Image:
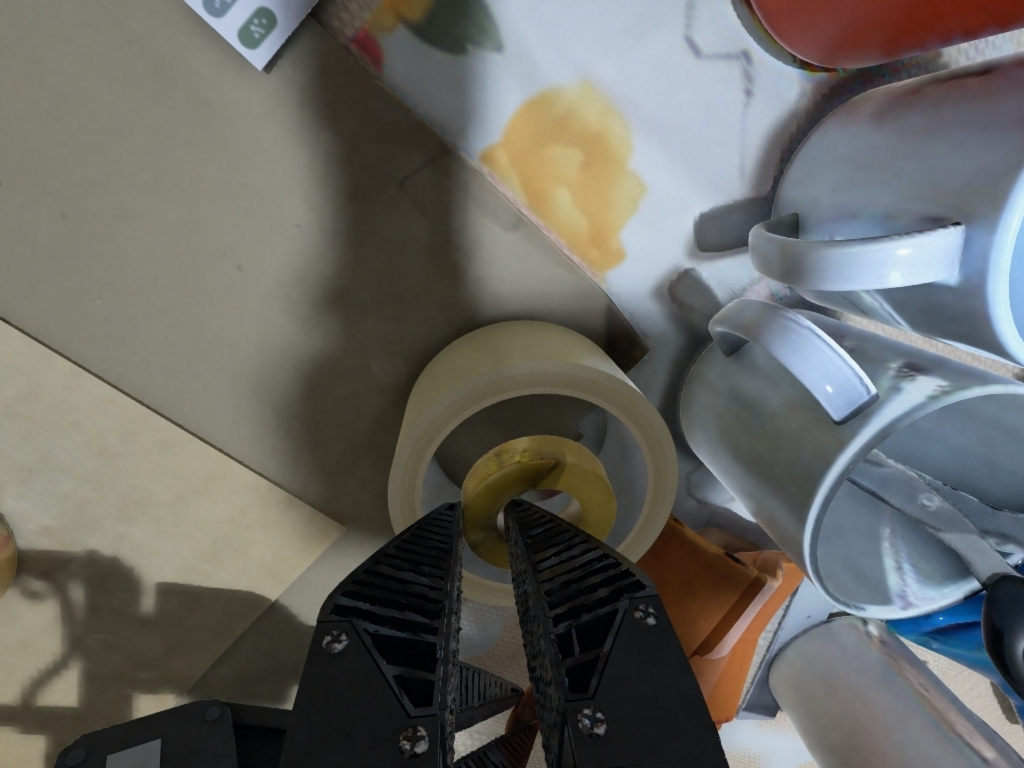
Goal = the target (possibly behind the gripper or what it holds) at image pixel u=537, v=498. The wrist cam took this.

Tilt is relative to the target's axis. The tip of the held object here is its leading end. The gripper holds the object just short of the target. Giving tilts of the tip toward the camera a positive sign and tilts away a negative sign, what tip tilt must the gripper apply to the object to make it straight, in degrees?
-8.2°

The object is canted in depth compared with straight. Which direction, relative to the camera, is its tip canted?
Toward the camera

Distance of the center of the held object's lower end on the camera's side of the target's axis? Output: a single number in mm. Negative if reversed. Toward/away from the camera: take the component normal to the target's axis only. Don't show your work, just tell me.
4.9

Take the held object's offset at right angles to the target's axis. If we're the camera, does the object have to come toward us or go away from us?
away from us

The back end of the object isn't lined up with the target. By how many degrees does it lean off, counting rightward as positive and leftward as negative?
-1.8°

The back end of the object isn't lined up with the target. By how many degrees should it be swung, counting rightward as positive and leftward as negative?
+1.8°
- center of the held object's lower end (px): (534, 493)
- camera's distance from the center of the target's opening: 15.9 cm
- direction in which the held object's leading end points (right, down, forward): [-0.10, -0.51, 0.85]
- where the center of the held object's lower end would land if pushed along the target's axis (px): (532, 486)
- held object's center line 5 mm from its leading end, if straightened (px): (536, 502)
